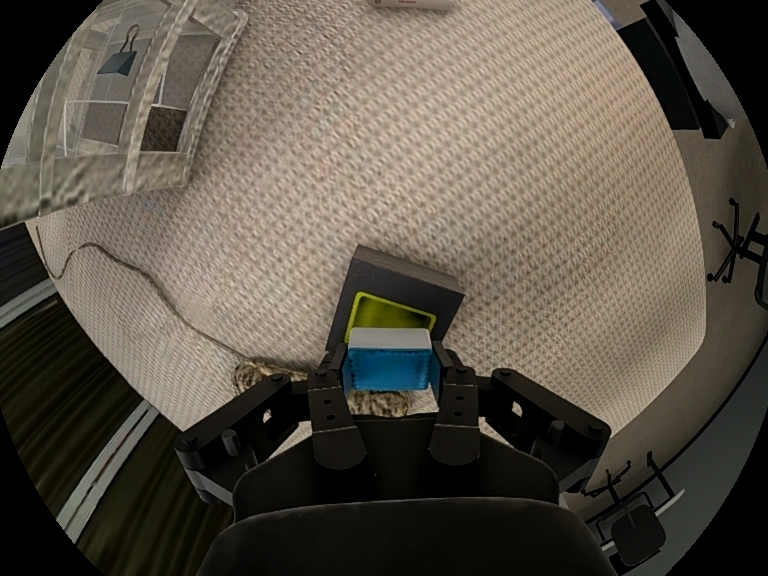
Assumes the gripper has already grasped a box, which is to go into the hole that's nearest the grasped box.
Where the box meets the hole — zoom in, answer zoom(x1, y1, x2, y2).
zoom(290, 270, 460, 440)
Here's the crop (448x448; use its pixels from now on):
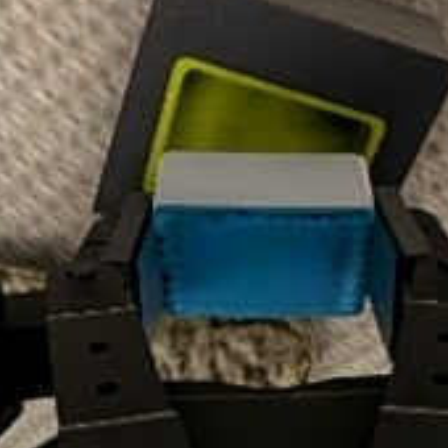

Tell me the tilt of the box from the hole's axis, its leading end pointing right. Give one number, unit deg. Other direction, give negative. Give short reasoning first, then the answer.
Leading end at (262, 206)
10 mm back along its center line: (263, 237)
If it were straight, that would be at (263, 232)
The difference has a component of 0.7 px right
At about 4.66 px/mm, that's 0.7 / 4.66 = 0.2 mm
Its back end leans asin(0.2 / 10) = 1° that way, so its leading end points left
So: -1

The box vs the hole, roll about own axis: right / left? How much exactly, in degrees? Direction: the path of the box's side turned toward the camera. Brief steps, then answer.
Across its leading end, its midline runs from (163, 204) to (360, 206)
Matched to the hole, that would run from (166, 182) to (353, 227)
So it's rolled about 17° left
So: Left, 17 deg

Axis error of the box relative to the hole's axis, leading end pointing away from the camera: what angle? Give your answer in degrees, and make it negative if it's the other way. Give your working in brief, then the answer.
If it were straight, the box would be seen about 35° from end-on
It's seen about 42° from end-on
Its back end leans 42 - 35 = 7° away from the camera, so its leading end points toward the camera
So: -7

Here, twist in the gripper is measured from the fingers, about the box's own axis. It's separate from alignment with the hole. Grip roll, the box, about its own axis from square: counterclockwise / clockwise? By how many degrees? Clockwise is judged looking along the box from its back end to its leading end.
Clockwise, 2 deg

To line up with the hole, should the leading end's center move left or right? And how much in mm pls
Left, 0.3 mm

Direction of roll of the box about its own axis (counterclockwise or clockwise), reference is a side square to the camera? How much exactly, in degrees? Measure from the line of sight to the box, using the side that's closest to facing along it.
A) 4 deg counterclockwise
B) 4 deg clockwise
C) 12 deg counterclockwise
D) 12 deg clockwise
B

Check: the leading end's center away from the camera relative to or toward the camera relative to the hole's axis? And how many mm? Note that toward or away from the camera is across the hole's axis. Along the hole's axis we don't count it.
Away, 3.5 mm
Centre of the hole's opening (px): (261, 158)
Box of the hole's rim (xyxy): [147, 66, 380, 239]
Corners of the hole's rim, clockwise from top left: (187, 66), (380, 125), (325, 239), (147, 188)
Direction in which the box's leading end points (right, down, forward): [-0.01, -0.49, 0.87]
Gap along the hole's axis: 15.4 mm
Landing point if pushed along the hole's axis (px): (262, 171)
